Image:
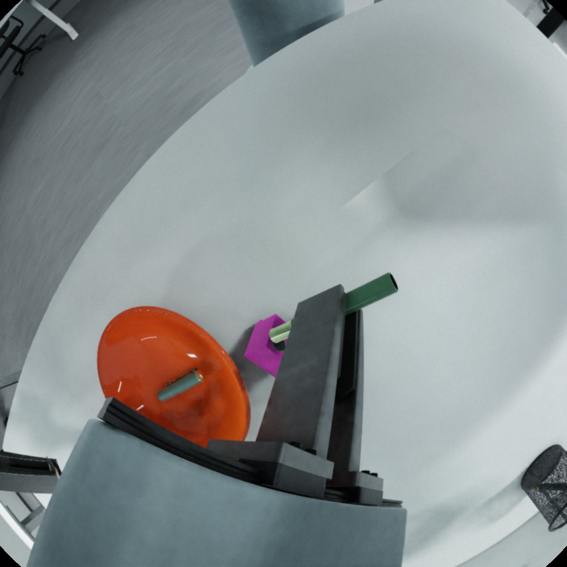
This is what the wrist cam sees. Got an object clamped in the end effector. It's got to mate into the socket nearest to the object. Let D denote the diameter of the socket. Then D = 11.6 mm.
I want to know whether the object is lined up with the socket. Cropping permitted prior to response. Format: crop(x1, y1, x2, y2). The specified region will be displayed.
crop(210, 290, 310, 390)
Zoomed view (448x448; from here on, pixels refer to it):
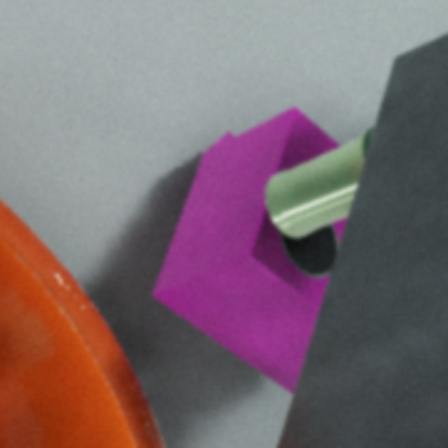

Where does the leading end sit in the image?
(285, 206)

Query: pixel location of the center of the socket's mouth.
(310, 238)

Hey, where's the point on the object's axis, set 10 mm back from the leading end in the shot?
(337, 184)

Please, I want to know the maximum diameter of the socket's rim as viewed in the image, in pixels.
76 px

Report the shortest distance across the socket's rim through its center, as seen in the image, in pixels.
50 px

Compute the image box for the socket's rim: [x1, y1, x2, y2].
[282, 202, 336, 274]

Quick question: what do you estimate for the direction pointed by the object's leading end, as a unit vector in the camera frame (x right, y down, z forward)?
[-0.75, 0.42, 0.51]

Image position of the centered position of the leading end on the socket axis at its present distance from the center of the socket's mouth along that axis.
(334, 228)

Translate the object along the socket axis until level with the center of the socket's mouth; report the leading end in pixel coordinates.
(261, 217)

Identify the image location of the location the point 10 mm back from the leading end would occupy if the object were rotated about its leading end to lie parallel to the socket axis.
(334, 185)

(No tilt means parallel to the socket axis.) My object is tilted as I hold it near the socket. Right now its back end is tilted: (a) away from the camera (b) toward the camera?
a

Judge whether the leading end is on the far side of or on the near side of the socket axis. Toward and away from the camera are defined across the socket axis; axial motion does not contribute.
near side
